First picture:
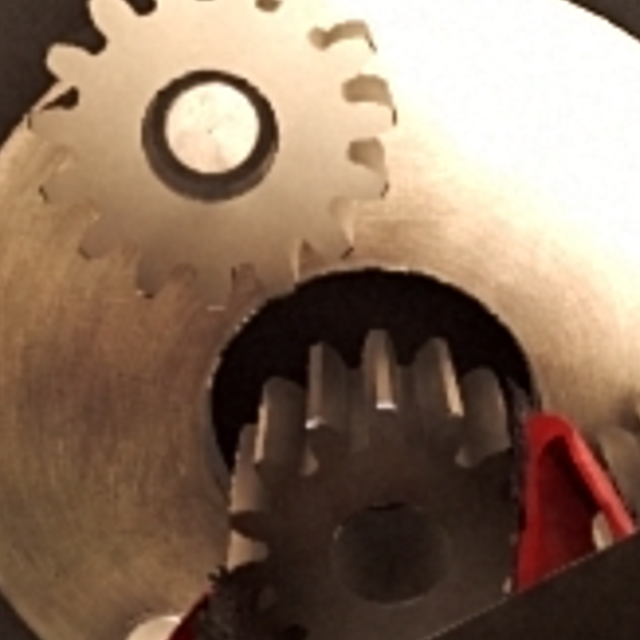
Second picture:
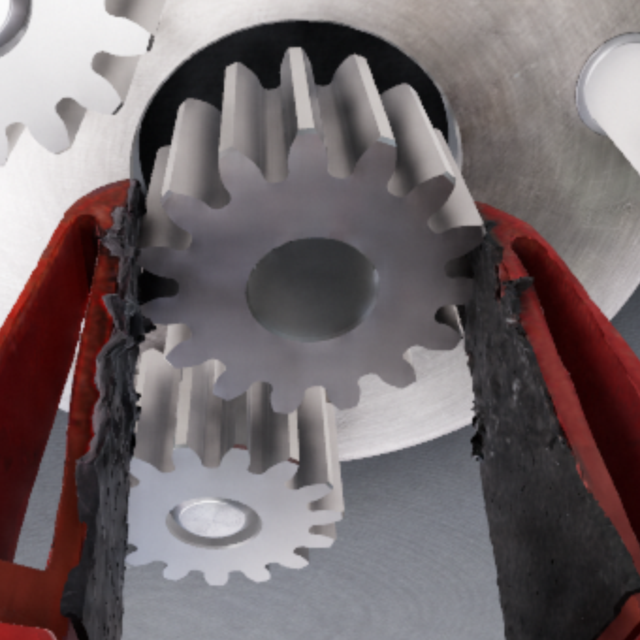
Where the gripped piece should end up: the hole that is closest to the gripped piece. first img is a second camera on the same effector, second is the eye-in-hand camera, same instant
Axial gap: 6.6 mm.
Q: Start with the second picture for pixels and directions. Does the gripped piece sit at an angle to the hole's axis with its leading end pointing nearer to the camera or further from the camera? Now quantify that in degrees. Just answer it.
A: further, 1°
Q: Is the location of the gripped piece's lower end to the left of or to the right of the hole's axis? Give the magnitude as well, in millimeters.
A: right, 0.6 mm
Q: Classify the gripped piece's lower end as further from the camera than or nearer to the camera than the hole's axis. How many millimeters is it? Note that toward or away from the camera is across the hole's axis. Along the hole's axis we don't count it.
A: nearer, 2.7 mm
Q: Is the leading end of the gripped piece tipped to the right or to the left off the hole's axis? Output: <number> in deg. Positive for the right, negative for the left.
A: 0
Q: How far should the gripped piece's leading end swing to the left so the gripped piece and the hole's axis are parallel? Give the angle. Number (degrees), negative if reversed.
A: 0
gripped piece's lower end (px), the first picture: (383, 464)
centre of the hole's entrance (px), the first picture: (373, 430)
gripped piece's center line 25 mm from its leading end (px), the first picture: (390, 555)
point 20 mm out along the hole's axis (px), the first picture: (375, 493)
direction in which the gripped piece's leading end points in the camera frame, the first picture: [0.04, -0.52, 0.85]
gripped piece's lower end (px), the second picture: (301, 184)
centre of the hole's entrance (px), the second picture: (297, 177)
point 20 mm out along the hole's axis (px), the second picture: (304, 254)
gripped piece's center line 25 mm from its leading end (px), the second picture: (312, 290)
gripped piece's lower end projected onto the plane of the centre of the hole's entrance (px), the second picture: (299, 162)
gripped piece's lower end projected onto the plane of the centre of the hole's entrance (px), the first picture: (381, 444)
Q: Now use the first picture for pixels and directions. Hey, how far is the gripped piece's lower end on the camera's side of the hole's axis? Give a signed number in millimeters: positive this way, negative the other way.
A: -2.5
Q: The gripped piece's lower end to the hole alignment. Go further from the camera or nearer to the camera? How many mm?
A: nearer, 2.5 mm
